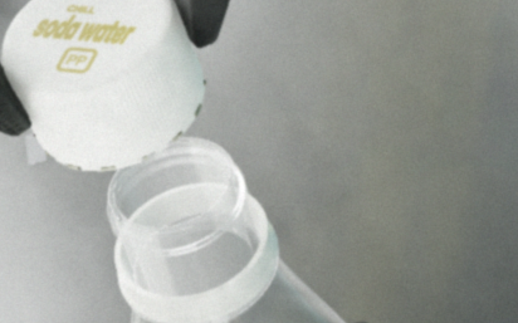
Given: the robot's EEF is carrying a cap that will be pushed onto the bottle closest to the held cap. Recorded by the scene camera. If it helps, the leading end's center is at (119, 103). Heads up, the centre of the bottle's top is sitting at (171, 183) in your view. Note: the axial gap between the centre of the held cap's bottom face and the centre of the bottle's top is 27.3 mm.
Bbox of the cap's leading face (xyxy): [34, 39, 206, 172]
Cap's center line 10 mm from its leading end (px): (101, 62)
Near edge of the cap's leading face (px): (140, 164)
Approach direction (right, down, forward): [0.20, 0.73, 0.65]
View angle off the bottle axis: 47°
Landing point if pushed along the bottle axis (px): (159, 212)
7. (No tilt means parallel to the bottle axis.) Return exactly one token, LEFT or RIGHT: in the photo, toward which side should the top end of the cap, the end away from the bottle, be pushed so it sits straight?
RIGHT
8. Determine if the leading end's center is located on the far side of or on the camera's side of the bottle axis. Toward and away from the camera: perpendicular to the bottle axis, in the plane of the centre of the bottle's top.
Camera's side
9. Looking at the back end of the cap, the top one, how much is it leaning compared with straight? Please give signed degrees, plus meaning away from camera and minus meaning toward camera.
-3°
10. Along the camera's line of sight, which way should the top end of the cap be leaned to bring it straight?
Away from the camera
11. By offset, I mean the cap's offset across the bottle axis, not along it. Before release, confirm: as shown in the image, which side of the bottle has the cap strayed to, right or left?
Left
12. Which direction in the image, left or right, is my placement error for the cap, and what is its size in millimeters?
Left, 3.9 mm
